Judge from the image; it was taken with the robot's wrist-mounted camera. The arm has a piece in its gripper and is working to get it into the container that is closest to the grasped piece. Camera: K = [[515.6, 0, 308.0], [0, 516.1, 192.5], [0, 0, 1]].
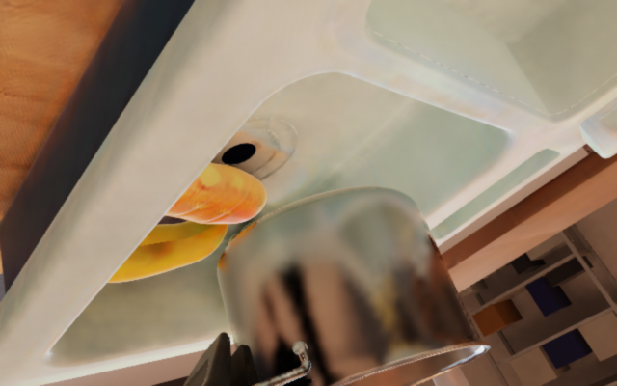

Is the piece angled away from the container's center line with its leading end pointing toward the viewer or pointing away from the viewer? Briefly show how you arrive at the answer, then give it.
If it were straight, the piece would be seen about 70° from end-on
It's seen about 68° from end-on
Its rear end leans 70 - 68 = 2° toward the viewer, so its leading end points away from the viewer
So: away
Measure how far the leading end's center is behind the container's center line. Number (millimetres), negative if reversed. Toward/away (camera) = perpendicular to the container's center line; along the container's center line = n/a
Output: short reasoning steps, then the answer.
Leading end at (317, 237), container at (288, 253)
Gap along the axis ≈ 6.3 mm
Pushed straight in, it lands at (311, 225)
Its miss has a component of 15.1 px toward the viewer
Scale that way ≈ 0.77 px/mm
Offset = 15.1 / 0.77 = 19.6 mm
So: -19.6
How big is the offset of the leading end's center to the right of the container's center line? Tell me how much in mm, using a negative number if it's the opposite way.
14.6
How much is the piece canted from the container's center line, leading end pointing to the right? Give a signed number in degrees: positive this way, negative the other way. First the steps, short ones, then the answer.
Leading end at (317, 237)
50 mm back along its center line: (356, 351)
If it were straight, that would be at (369, 346)
The difference has a component of 13.7 px to the left
At about 2.57 px/mm, that's 13.7 / 2.57 = 5.3 mm
Its rear end leans asin(5.3 / 50) = 6° that way, so its leading end points to the right
So: 6
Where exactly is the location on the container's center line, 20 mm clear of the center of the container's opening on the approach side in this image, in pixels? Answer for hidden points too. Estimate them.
(305, 291)
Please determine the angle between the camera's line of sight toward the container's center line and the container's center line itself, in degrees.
71
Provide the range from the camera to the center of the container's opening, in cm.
24.4 cm
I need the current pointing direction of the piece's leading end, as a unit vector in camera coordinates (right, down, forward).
[-0.30, -0.84, 0.46]
